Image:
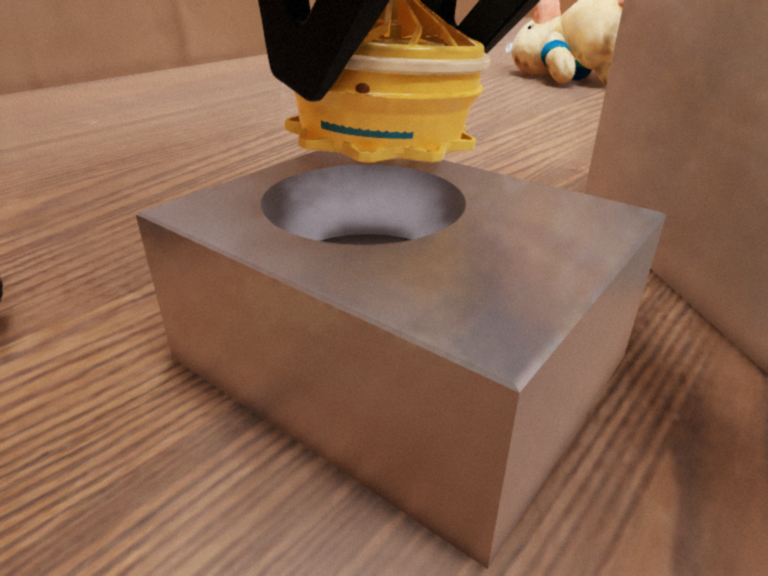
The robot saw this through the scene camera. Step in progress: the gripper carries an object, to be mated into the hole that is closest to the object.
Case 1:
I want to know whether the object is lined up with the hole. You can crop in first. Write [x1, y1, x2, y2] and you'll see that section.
[170, 10, 530, 370]
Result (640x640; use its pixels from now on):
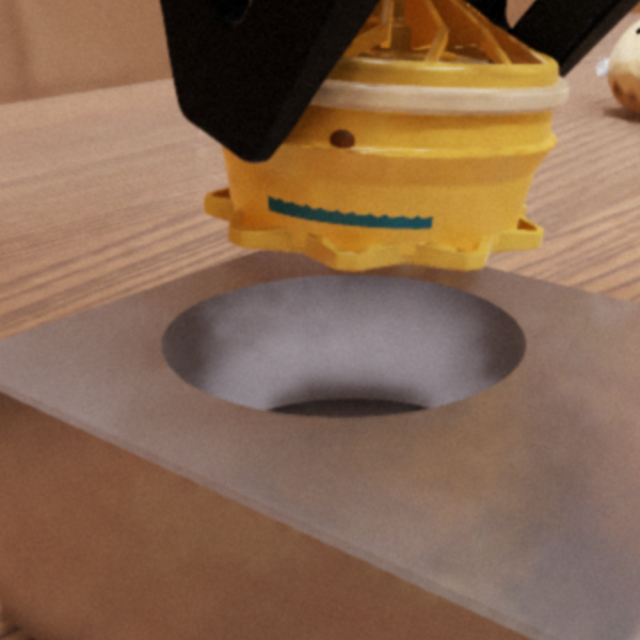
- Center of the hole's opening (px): (344,334)
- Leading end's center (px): (374,224)
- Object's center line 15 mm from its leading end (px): (380,120)
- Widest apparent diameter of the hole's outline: 365 px
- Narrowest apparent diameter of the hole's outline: 141 px
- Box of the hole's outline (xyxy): [161, 275, 525, 416]
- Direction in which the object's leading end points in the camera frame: [-0.06, 0.87, 0.49]
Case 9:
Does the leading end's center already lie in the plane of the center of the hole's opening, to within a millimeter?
No
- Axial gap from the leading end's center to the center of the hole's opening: 12.3 mm
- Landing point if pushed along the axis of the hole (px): (374,302)
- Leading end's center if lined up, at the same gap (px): (343,251)
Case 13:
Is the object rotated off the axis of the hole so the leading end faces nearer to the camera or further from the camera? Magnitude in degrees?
2.0° nearer
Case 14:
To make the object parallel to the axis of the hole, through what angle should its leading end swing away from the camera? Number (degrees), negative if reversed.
2.0
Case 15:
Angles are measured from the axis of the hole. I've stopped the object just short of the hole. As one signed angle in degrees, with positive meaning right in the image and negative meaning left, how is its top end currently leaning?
3.2°
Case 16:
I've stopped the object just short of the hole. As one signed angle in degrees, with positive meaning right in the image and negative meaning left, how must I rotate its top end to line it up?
-3.2°
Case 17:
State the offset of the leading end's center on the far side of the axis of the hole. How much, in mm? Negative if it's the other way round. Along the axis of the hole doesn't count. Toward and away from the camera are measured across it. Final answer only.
13.3
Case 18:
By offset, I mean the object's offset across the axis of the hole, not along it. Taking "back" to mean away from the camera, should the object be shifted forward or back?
forward
